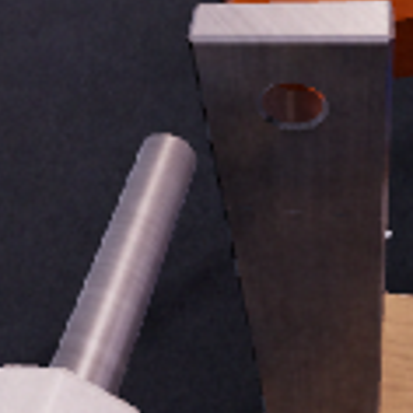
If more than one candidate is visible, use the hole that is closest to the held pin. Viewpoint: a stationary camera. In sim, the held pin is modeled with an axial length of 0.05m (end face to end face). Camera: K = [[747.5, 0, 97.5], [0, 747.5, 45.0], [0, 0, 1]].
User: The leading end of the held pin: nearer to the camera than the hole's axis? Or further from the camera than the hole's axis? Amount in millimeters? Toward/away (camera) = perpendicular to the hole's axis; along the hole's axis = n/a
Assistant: 2 mm further
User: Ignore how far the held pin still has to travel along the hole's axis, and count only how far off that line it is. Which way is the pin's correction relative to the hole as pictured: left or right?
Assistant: Right
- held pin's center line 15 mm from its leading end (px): (126, 267)
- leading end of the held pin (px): (171, 147)
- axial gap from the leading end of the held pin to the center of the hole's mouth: 7 mm
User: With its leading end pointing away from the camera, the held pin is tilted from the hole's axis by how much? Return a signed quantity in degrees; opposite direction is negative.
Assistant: 1
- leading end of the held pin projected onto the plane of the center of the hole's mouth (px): (182, 101)
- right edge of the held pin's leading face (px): (199, 155)
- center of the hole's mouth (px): (291, 106)
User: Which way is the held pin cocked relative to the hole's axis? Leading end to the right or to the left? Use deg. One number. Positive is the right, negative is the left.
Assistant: 6
